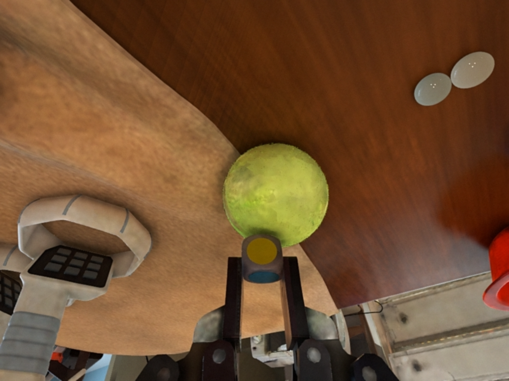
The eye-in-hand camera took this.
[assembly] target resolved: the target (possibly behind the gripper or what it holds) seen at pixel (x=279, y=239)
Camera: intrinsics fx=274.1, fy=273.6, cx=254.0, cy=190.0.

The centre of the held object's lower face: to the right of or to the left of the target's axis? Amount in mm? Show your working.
Leading end at (260, 242), target at (279, 239)
Gap along the axis ≈ 2.7 mm
Pushed straight on, it lands at (260, 238)
Its miss has a component of 18.1 px to the left
Scale that way ≈ 1.84 px/mm
Offset = 18.1 / 1.84 = 9.8 mm
So: 9.8 mm left
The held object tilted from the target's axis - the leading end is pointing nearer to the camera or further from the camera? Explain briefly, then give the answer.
If it were straight, the held object would be seen about 57° from end-on
It's seen about 61° from end-on
Its back end leans 61 - 57 = 4° further from the camera, so its leading end points nearer to the camera
So: Nearer
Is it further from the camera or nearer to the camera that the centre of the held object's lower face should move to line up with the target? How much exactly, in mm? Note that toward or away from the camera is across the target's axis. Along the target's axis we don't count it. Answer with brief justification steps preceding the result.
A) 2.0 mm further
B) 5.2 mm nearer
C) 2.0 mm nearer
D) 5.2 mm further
Leading end at (260, 242), target at (279, 239)
Gap along the axis ≈ 2.7 mm
Pushed straight on, it lands at (260, 238)
Its miss has a component of 2.1 px nearer to the camera
Scale that way ≈ 1.04 px/mm
Offset = 2.1 / 1.04 = 2.0 mm
So: A
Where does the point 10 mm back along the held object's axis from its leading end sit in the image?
(261, 259)
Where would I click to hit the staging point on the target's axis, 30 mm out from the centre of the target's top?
(284, 292)
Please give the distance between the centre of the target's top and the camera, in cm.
15.2 cm
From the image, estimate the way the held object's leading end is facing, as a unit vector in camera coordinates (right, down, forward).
[-0.02, -0.77, 0.63]
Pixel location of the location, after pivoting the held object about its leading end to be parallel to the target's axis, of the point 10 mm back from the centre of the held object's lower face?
(261, 259)
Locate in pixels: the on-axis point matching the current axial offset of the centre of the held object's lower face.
(279, 243)
